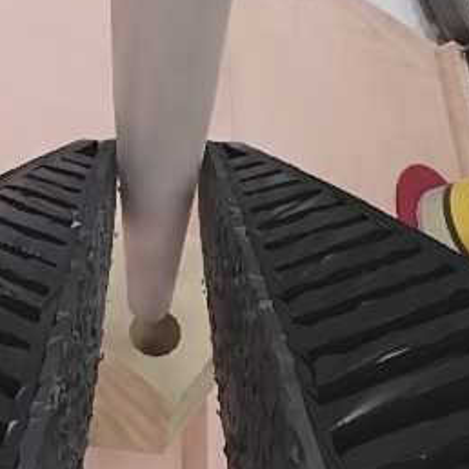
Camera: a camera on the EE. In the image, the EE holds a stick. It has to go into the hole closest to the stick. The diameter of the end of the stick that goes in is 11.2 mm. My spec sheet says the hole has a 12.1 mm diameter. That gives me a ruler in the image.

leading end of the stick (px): [148, 310]
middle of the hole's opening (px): [155, 332]
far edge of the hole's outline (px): [157, 308]
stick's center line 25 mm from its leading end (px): [153, 244]
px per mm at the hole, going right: 4.3
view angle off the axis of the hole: 25°
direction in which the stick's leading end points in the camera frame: [0.00, 0.60, 0.80]
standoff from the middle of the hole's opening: 13.7 mm
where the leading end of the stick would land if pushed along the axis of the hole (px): [146, 338]
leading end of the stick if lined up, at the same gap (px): [158, 304]

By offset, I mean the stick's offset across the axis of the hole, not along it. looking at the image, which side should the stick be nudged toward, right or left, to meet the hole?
right

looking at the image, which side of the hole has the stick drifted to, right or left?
left

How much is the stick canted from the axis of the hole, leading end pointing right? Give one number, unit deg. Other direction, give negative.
0

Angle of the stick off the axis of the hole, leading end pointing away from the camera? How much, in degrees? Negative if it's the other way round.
0

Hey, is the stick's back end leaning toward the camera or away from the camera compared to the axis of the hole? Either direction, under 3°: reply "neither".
neither

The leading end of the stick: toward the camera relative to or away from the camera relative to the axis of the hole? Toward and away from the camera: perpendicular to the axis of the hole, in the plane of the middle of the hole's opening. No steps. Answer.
toward

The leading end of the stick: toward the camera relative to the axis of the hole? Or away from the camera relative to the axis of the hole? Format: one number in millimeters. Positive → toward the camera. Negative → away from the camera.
1.8
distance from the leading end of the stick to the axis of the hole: 2.6 mm
